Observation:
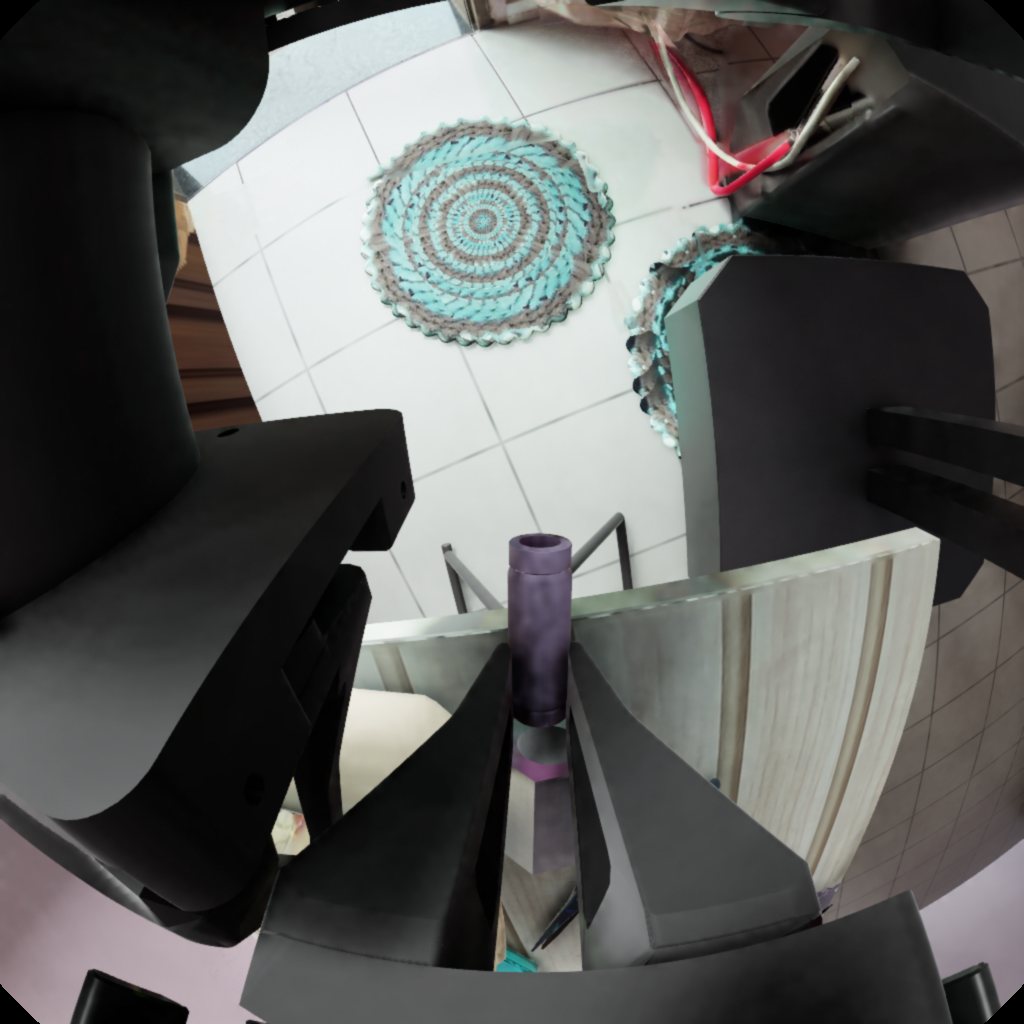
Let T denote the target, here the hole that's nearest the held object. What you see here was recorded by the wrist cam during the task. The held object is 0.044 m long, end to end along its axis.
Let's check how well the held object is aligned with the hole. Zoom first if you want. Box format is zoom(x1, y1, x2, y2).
zoom(350, 460, 730, 840)
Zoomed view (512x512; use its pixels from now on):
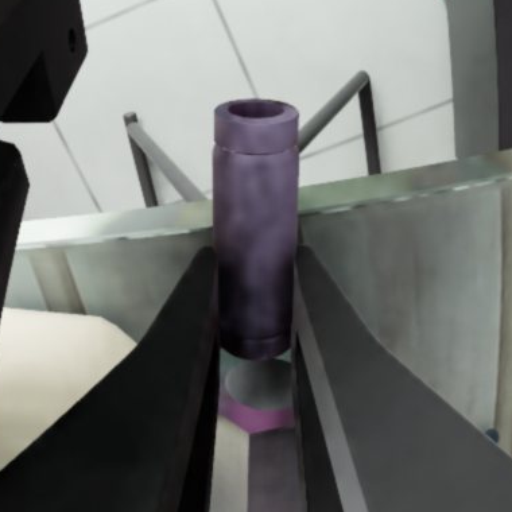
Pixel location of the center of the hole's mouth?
[267, 382]
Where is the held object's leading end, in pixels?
[255, 339]
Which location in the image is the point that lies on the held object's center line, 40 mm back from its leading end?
[256, 133]
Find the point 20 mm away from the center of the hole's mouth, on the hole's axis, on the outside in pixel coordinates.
[270, 293]
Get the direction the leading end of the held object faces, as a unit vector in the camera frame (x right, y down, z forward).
[0.02, 0.97, 0.25]
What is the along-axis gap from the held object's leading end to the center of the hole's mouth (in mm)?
6.1 mm
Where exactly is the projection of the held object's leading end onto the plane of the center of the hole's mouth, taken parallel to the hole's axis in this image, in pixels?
[254, 364]
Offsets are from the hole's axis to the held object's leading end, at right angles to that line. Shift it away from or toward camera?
Toward
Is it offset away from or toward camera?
Away
